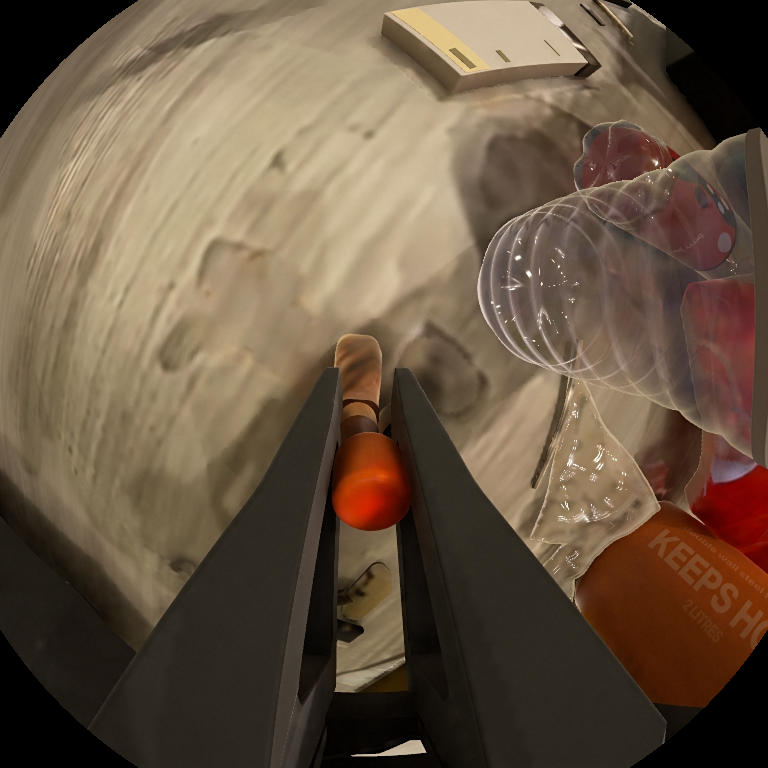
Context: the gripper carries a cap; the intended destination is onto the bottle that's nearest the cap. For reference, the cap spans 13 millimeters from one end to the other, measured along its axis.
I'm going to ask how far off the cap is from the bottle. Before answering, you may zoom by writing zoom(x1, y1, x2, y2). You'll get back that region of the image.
zoom(290, 370, 430, 510)
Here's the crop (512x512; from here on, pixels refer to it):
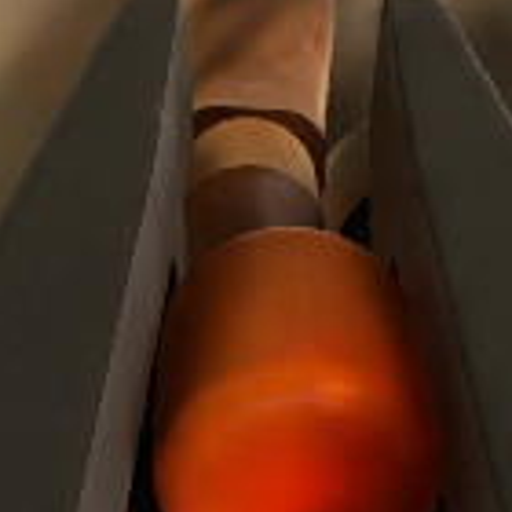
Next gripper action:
Swing the cap's back end 2.2° to the near side, pivoting on its leading end. Move the cap 2 mm left. Then slide it straight on.
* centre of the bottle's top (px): (249, 237)
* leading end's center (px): (288, 330)
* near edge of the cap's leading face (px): (278, 217)
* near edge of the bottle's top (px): (243, 164)
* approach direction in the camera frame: [-0.10, -0.24, 0.97]
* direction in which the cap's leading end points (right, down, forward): [-0.08, -0.28, 0.96]
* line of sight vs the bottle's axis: 23.3°
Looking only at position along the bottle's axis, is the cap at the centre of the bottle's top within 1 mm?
no
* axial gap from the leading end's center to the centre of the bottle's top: 12 mm
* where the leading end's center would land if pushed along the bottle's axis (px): (276, 234)
